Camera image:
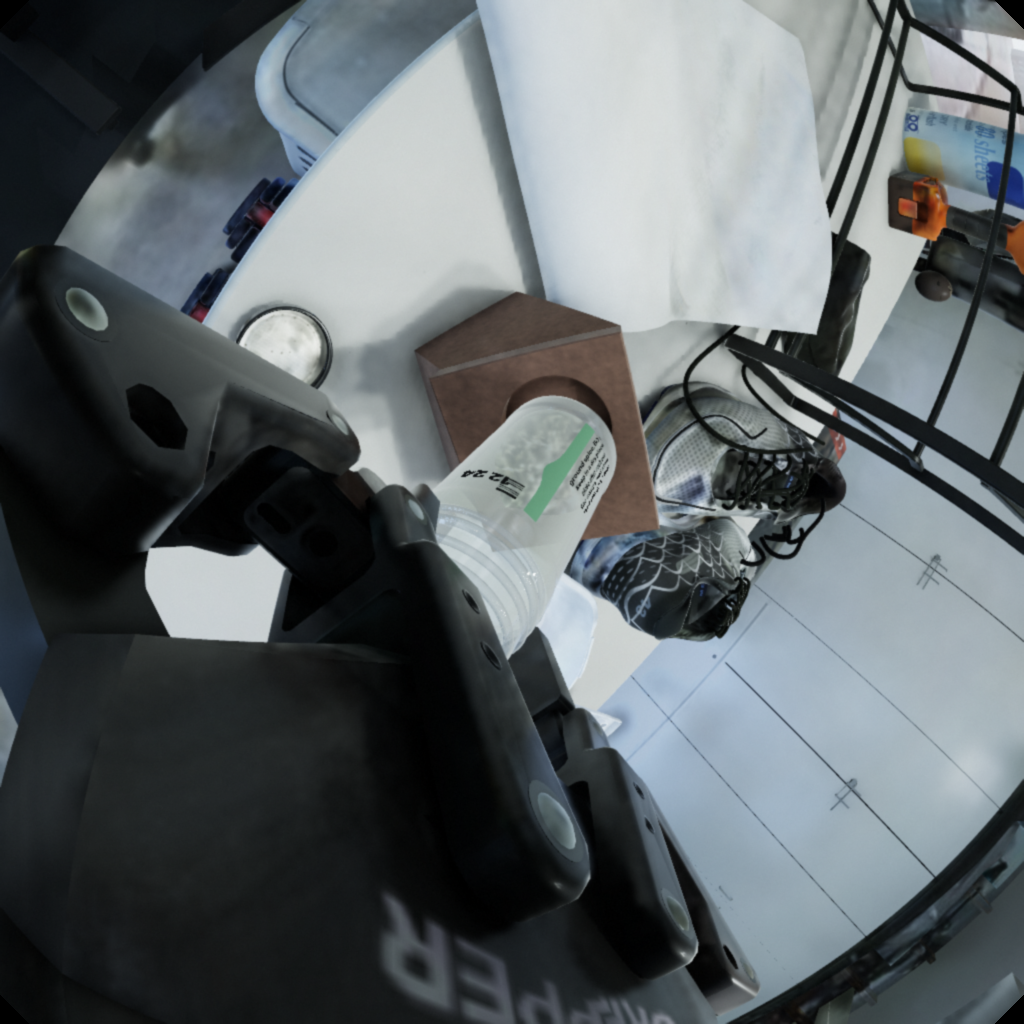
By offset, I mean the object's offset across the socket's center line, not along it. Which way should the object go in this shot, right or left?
It should go left.
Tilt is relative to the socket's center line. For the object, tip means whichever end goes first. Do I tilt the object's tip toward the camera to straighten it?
No.
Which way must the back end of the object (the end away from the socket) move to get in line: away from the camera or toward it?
Toward it
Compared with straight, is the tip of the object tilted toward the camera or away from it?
The tip is tilted 5° toward the camera.
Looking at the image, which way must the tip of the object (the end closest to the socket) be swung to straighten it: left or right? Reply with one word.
left
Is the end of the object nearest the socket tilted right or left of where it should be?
right
